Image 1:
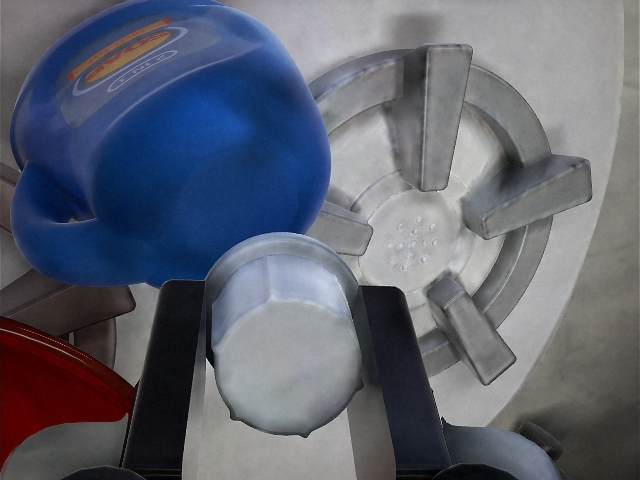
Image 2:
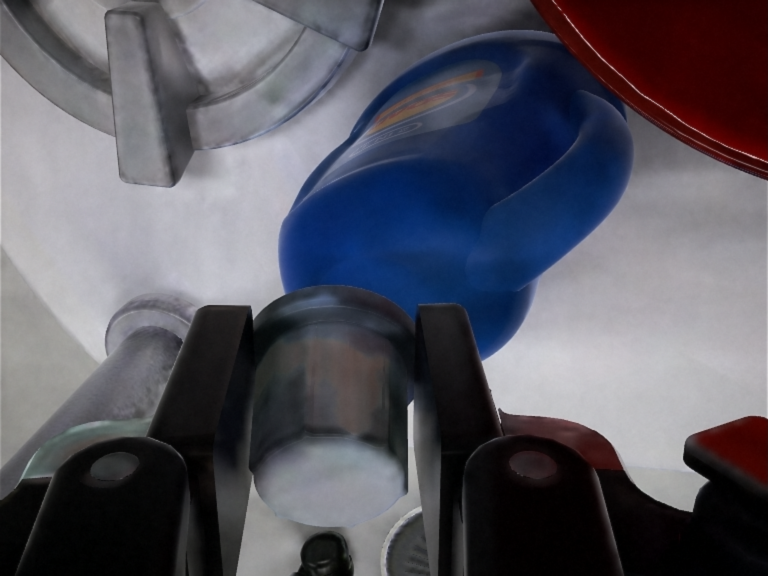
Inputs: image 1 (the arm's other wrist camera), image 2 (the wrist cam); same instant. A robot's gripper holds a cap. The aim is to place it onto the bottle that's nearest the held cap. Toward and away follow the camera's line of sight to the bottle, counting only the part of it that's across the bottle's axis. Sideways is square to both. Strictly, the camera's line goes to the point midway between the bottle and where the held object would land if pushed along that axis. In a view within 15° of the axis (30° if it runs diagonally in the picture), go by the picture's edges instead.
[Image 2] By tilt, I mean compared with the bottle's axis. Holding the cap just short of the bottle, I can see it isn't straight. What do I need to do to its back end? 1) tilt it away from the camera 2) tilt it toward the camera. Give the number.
2

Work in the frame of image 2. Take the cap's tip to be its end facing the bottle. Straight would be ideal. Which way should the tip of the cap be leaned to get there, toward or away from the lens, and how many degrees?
Away from the lens, 2°

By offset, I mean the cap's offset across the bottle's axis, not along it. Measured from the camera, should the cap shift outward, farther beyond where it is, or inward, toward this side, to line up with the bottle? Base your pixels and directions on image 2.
Outward

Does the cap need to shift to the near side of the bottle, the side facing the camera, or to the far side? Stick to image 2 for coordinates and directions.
far

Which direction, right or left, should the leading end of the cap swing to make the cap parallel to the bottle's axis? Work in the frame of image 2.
right
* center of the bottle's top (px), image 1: (238, 208)
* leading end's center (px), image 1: (280, 311)
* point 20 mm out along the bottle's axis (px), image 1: (274, 252)
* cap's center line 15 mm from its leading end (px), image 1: (285, 344)
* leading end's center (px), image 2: (334, 351)
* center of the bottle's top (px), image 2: (379, 315)
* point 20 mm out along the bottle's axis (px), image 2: (342, 379)
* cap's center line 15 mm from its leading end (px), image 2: (331, 430)
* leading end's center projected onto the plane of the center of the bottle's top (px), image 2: (381, 274)
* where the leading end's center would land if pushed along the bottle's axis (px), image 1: (235, 249)
